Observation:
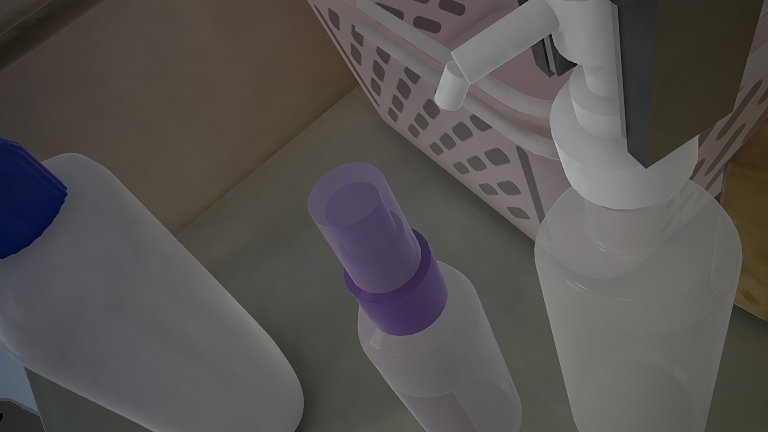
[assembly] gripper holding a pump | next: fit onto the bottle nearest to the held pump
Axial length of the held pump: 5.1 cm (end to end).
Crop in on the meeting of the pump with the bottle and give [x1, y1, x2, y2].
[348, 0, 768, 420]
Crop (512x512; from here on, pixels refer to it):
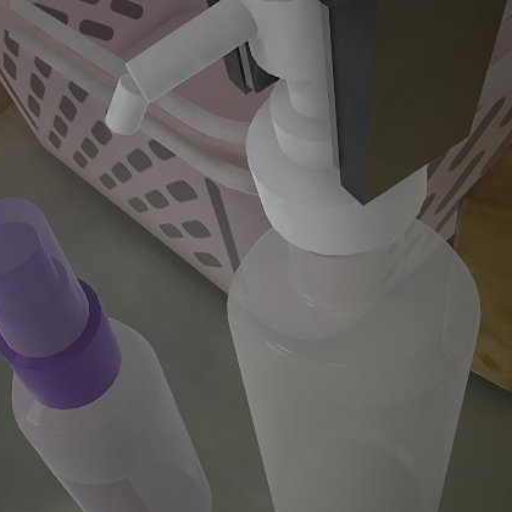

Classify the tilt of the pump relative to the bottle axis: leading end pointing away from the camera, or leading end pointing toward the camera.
Away

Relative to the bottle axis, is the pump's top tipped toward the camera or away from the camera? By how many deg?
11° toward

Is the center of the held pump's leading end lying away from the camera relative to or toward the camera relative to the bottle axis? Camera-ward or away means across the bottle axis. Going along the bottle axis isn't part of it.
Away

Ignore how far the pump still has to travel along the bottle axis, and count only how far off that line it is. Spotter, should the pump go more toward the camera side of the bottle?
Yes

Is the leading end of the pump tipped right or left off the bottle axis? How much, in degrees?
6° right
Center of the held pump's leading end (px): (341, 188)
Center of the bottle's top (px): (345, 262)
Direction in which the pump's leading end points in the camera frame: [0.45, 0.43, 0.79]
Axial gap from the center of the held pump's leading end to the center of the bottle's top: 19.3 mm
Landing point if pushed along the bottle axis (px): (343, 259)
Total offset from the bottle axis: 0.7 mm
